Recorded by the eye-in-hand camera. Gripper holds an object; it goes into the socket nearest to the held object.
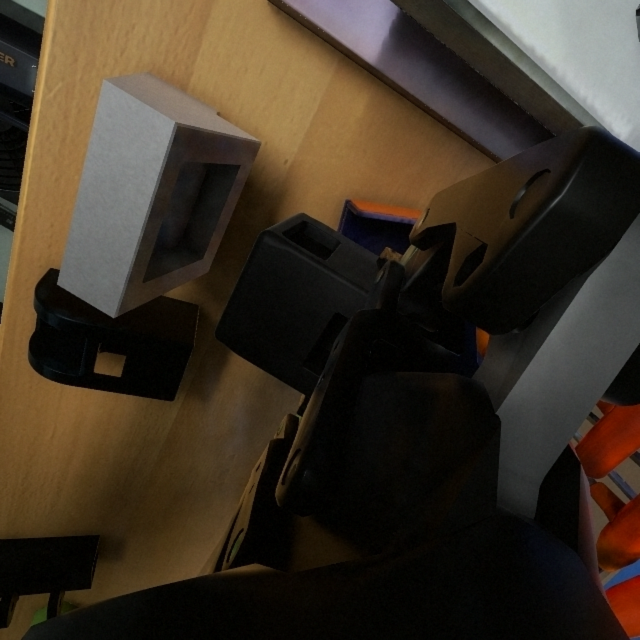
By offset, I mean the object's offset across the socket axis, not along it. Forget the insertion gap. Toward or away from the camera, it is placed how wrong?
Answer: Too much toward the camera

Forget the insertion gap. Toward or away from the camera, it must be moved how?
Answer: Away from the camera

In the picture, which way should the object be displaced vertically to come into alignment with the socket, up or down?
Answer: Up

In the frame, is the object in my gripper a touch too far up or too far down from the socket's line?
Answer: down

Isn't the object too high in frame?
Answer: No
